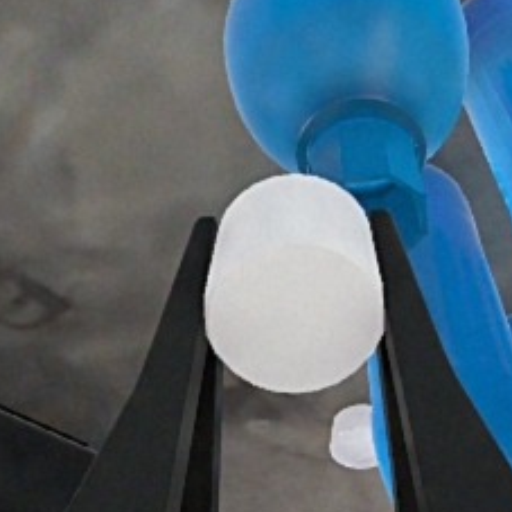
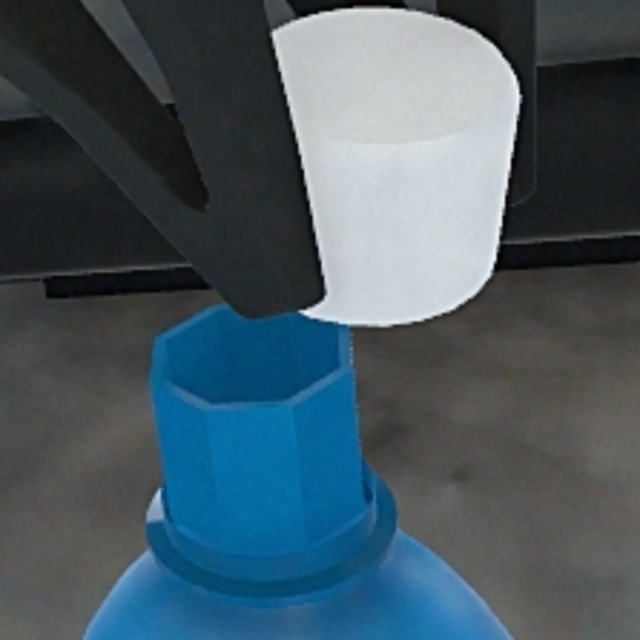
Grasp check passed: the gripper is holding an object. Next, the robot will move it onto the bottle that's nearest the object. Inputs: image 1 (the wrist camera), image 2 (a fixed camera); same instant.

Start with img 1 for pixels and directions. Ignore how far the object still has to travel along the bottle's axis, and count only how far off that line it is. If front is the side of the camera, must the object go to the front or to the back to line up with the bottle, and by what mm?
To the back, 3.2 mm.
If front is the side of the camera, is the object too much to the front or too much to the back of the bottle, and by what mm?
Too much to the front, 3.2 mm.
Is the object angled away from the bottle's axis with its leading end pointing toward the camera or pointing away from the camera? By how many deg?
Away, 12 degrees
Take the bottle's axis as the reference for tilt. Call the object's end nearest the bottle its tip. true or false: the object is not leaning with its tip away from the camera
false
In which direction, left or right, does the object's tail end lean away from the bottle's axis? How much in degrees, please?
Right, 1 degree
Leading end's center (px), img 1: [294, 246]
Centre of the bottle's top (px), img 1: [371, 221]
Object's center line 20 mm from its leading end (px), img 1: [295, 306]
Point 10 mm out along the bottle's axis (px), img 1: [376, 254]
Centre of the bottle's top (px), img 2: [250, 353]
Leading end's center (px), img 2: [360, 242]
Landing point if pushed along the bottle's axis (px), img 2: [365, 309]
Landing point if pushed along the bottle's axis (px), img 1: [294, 215]
